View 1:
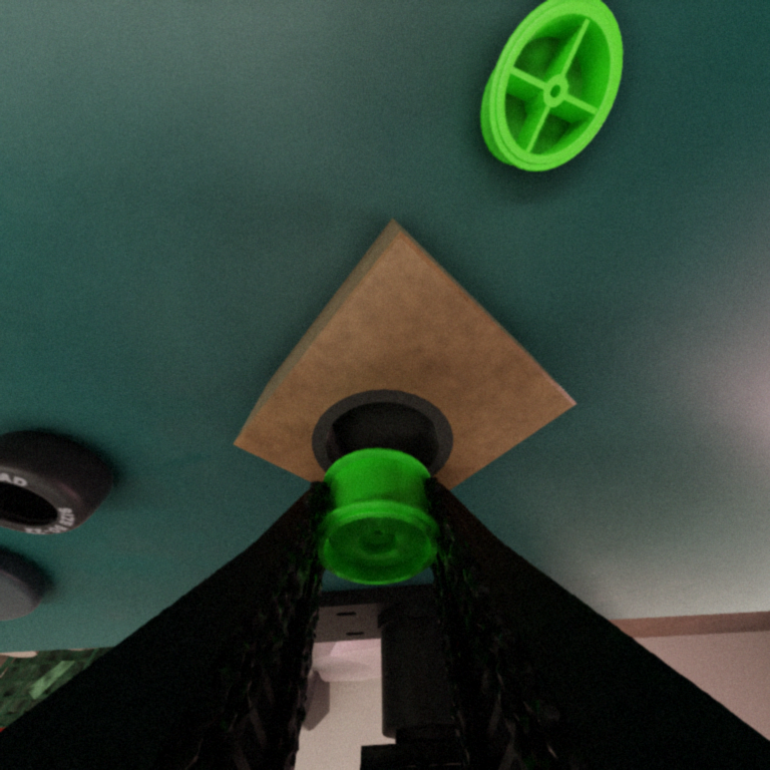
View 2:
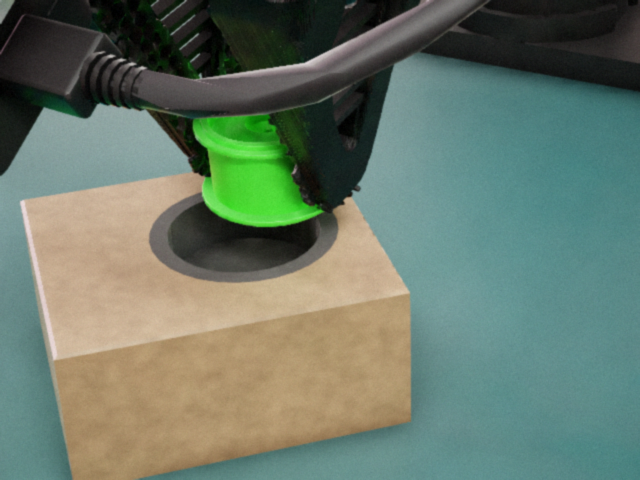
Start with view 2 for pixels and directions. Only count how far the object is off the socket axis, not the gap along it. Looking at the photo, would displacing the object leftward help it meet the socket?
Yes

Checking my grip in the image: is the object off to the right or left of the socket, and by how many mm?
Right, 8.0 mm

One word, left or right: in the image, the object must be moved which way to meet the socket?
left

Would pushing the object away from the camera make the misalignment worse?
Yes

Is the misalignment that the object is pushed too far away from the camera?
Yes

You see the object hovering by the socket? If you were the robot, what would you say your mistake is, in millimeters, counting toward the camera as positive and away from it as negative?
-7.3 mm

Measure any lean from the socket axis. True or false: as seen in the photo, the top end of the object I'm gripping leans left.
True

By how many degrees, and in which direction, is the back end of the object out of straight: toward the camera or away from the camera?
3°, toward the camera
